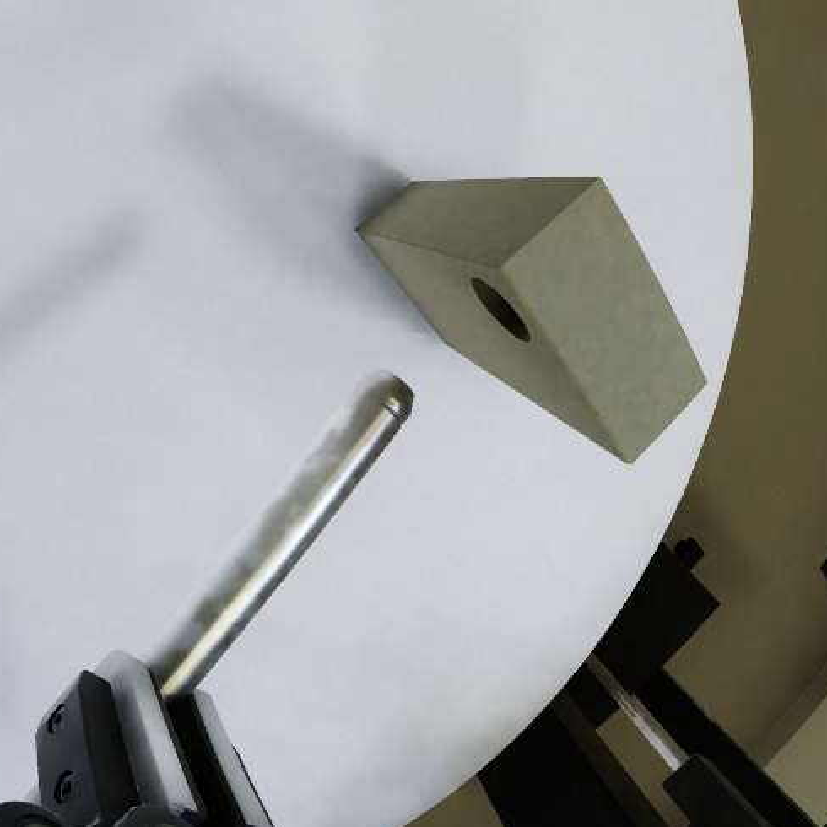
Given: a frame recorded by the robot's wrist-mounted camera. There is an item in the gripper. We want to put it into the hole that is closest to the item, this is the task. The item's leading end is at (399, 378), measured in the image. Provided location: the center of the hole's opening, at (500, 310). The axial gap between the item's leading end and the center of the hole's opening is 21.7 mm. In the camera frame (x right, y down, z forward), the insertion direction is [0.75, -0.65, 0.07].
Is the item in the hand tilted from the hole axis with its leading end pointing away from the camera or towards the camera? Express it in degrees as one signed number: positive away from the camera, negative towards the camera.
16
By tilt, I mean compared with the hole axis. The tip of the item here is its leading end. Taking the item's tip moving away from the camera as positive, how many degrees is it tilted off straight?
16°
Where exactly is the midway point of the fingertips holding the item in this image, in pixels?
(137, 699)
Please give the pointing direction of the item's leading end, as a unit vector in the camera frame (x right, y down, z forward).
[0.57, -0.74, 0.36]
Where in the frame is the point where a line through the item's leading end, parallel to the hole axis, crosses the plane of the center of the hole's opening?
(489, 298)
